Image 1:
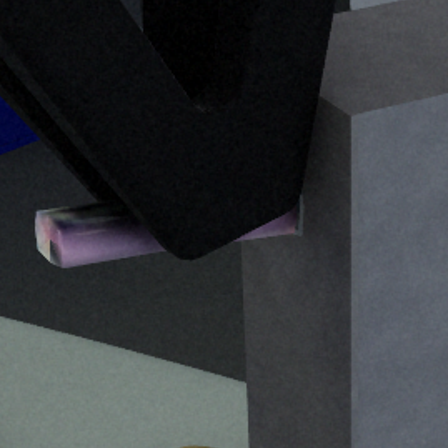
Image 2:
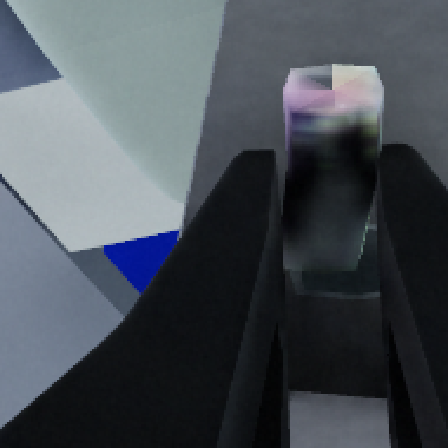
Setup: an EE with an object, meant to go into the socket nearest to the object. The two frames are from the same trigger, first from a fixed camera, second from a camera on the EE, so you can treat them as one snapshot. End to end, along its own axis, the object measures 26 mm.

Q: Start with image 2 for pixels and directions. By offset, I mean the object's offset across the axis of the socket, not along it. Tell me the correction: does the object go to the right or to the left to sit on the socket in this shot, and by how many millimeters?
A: To the right, 3.3 millimeters

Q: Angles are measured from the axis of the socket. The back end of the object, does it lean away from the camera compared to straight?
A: No

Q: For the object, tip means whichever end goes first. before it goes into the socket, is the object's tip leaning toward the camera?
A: no

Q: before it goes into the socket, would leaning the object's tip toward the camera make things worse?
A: no
